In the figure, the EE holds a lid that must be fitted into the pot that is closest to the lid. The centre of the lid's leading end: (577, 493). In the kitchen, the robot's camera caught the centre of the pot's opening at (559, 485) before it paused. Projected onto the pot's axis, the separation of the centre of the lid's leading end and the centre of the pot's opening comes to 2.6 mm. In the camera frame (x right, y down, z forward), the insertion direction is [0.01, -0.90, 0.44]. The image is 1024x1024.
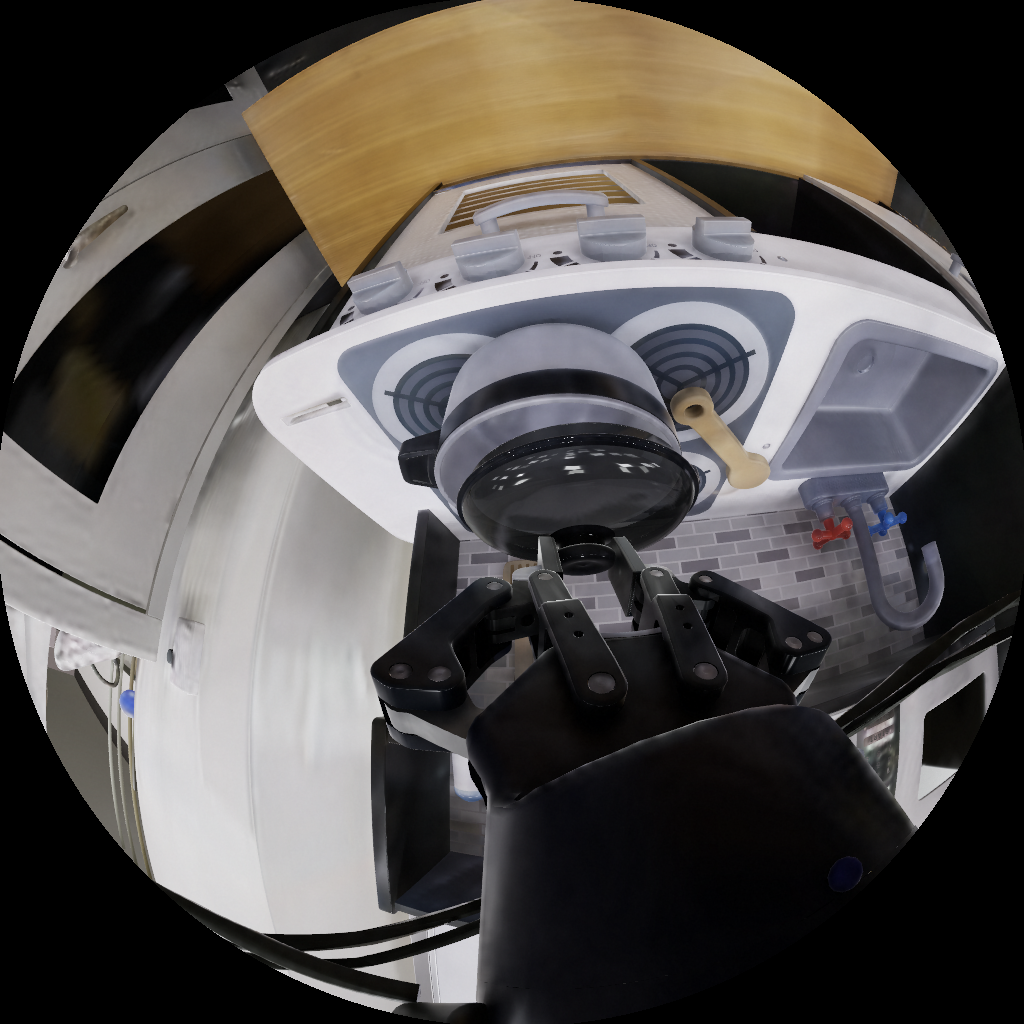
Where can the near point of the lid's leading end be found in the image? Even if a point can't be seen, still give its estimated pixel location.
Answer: (574, 422)

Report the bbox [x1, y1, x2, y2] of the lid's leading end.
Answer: [468, 421, 684, 535]

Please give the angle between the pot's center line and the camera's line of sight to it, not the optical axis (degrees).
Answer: 60°

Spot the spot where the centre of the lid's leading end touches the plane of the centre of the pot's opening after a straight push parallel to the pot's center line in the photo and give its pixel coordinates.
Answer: (577, 489)

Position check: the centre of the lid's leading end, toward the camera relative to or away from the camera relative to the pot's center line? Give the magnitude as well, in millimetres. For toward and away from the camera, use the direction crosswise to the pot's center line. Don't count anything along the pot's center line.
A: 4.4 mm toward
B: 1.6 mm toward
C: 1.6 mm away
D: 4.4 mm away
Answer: D

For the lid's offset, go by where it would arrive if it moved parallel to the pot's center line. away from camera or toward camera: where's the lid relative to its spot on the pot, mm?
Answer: away from camera, 4.4 mm

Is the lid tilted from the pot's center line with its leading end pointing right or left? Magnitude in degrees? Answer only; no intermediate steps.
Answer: 0°

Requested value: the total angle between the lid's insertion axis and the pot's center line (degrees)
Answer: 1°
